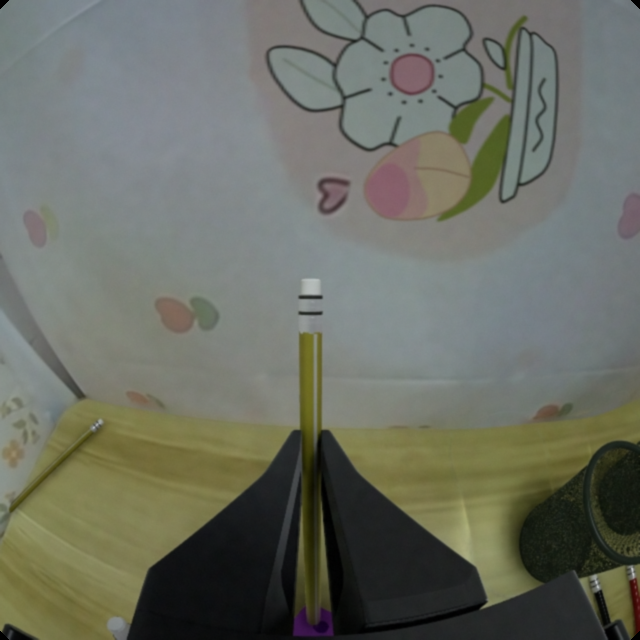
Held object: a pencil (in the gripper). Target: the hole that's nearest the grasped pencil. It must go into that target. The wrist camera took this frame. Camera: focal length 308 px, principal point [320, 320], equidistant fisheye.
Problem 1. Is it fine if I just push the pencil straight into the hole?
Not yet. Tilt the pencil's rear end 5° toward the viewer, pivoting on its leading end. Shift the pencil 4 mm to the right and 5 mm toward the viewer. Then push it straight in.
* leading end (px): [313, 620]
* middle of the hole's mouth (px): [321, 626]
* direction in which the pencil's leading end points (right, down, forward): [0.00, 1.00, 0.08]
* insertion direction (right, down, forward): [0.00, 0.99, 0.17]
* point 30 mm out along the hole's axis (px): [321, 606]
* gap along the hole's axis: 0 mm
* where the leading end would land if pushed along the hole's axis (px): [313, 620]
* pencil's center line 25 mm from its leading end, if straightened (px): [313, 602]
